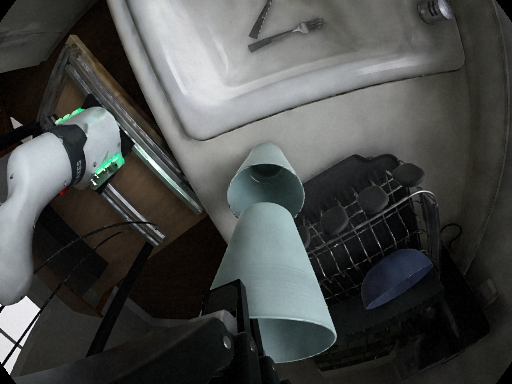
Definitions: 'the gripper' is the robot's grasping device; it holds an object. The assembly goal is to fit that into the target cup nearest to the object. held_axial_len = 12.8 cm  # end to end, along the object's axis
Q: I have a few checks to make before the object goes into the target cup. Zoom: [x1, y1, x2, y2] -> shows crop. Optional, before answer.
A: [160, 114, 430, 384]
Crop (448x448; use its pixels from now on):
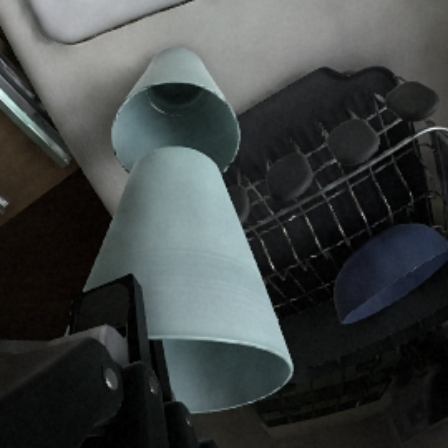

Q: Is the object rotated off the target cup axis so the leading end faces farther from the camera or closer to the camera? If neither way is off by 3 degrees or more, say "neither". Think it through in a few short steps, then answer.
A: If it were straight, the object would be seen about 39° from end-on
It's seen about 38° from end-on
Its tail end leans 39 - 38 = 1° closer to the camera, so its leading end points farther from the camera
So: neither

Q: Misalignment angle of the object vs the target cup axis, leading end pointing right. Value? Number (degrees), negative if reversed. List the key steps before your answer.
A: Leading end at x=175, y=182
50 mm back along its center line: x=174, y=241
If it were straight, that would be at x=173, y=242
The difference has a component of 1.4 px right
At about 1.96 px/mm, that's 1.4 / 1.96 = 0.7 mm
Its tail end leans asin(0.7 / 50) = 1° that way, so its leading end points left
So: -1

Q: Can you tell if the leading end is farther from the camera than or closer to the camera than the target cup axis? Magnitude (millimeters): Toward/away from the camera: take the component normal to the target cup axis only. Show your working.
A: Leading end at x=175, y=182, target cup at x=175, y=140
Gap along the axis ≈ 31.4 mm
Pushed straight in, it lands at x=176, y=153
Its miss has a component of 13.1 px farther from the camera
Scale that way ≈ 1.22 px/mm
Offset = 13.1 / 1.22 = 10.7 mm
So: 10.7 mm farther

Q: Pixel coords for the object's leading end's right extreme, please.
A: x=219, y=183

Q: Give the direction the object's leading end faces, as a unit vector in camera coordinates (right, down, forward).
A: [0.04, -0.49, 0.87]
